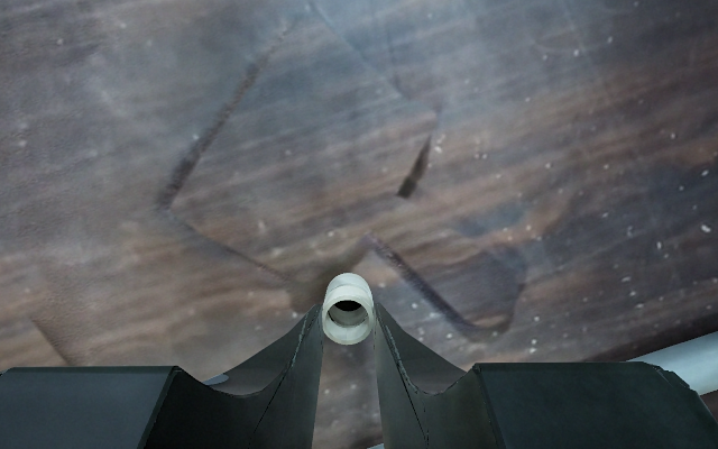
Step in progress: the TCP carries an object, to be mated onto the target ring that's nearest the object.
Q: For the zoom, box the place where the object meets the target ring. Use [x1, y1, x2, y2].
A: [290, 240, 410, 360]
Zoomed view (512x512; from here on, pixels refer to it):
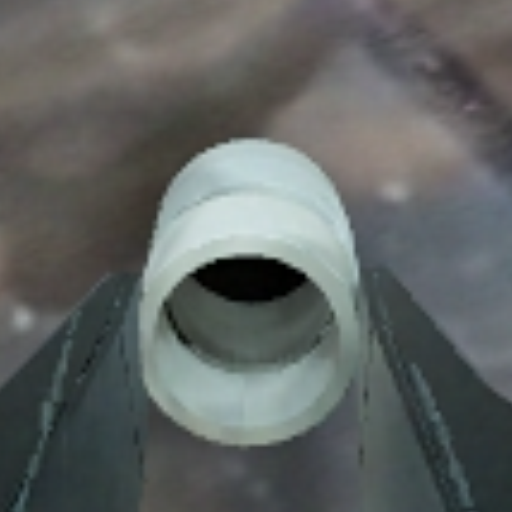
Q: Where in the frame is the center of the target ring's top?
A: [252, 284]
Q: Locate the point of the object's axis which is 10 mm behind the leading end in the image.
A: [246, 339]
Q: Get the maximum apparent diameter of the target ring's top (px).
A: 212
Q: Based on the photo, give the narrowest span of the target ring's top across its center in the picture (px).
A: 202
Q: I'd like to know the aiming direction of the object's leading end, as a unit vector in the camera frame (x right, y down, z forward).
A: [0.00, -0.19, 0.98]
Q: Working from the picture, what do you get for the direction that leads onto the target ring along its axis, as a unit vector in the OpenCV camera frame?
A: [-0.02, -0.12, 0.99]
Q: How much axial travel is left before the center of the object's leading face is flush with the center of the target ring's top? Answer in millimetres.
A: 2.0 mm
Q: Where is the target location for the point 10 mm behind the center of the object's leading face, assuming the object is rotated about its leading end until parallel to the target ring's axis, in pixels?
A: [248, 332]
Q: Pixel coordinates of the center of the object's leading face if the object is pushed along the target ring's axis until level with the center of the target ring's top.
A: [250, 286]
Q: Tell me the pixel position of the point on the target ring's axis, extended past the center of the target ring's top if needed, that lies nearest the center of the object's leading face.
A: [251, 291]
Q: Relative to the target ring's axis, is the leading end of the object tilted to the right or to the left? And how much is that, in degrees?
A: 1 deg right
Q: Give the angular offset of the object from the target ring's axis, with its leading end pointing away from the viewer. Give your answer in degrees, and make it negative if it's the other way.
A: -4
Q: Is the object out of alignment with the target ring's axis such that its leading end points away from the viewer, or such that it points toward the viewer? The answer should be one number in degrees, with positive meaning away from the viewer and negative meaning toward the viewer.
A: -4
